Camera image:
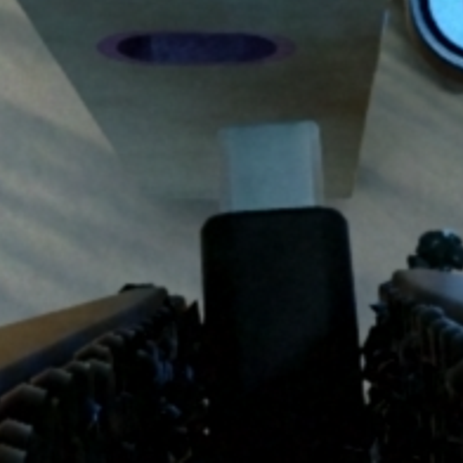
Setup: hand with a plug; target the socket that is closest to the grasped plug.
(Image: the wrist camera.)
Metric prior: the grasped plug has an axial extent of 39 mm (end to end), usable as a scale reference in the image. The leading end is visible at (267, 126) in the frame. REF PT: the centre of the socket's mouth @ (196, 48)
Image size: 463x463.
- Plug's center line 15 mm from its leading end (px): (279, 312)
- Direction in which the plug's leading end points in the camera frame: [-0.05, -0.91, 0.42]
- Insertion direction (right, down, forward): [0.01, -0.94, 0.33]
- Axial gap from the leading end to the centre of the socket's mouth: 5.7 mm
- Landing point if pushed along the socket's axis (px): (266, 59)
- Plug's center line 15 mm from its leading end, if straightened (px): (267, 315)

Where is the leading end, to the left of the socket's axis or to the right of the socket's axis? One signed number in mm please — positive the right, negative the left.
+5.7

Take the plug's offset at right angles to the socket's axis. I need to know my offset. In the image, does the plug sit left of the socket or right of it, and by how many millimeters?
Right of it, 5.7 mm

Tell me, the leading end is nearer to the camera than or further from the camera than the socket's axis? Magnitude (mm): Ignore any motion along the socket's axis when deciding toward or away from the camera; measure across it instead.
3.1 mm further

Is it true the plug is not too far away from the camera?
No

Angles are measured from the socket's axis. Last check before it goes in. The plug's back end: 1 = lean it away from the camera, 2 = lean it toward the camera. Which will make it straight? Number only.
1

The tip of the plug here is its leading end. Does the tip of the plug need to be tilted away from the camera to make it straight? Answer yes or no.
no

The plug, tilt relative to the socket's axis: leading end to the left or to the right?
Left

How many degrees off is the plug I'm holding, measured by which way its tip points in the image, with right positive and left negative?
-3°
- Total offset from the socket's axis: 6.5 mm
